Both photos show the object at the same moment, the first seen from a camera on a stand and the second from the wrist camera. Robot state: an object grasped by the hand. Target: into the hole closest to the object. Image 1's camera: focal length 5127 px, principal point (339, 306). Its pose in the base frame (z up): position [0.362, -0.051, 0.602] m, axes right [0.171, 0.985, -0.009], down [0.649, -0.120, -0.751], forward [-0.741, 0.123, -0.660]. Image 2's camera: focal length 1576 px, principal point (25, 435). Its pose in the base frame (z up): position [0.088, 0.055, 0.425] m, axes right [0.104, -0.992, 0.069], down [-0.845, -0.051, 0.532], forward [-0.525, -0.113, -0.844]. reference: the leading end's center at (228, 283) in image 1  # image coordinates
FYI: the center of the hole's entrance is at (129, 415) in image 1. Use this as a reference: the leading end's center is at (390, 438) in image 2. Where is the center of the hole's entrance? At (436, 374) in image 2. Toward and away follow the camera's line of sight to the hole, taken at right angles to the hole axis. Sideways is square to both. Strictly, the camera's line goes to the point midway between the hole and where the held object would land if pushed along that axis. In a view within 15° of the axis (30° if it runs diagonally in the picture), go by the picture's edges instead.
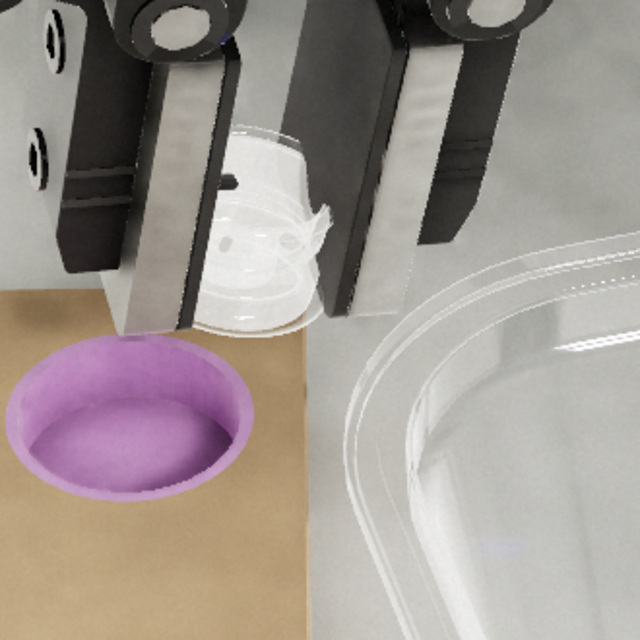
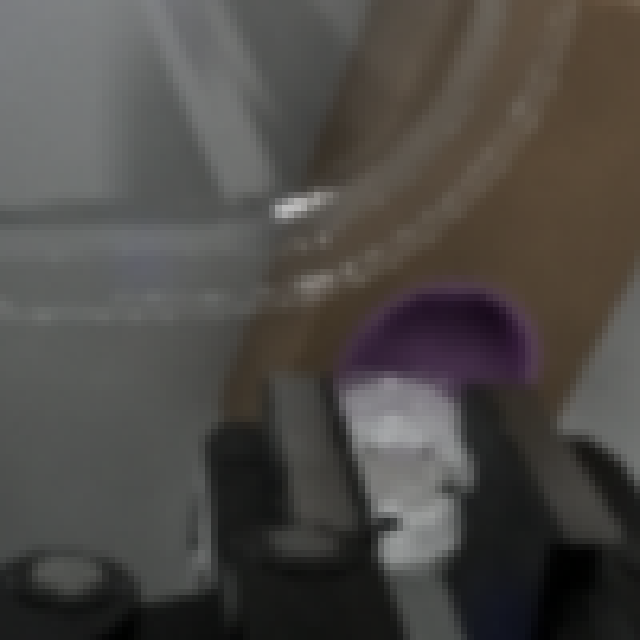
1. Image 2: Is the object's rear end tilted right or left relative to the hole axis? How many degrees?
Left, 12°

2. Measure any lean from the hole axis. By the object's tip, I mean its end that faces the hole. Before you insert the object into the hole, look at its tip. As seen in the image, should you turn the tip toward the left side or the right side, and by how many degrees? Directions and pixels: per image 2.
The left side, 12 degrees

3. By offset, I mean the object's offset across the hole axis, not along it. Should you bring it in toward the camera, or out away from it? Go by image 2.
Out away from it
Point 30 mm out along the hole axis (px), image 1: (117, 174)
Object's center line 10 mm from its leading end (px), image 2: (394, 496)
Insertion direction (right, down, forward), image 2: [-0.07, -0.53, 0.84]
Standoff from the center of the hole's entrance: 15.6 mm
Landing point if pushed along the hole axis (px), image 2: (354, 365)
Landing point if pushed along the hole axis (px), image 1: (232, 406)
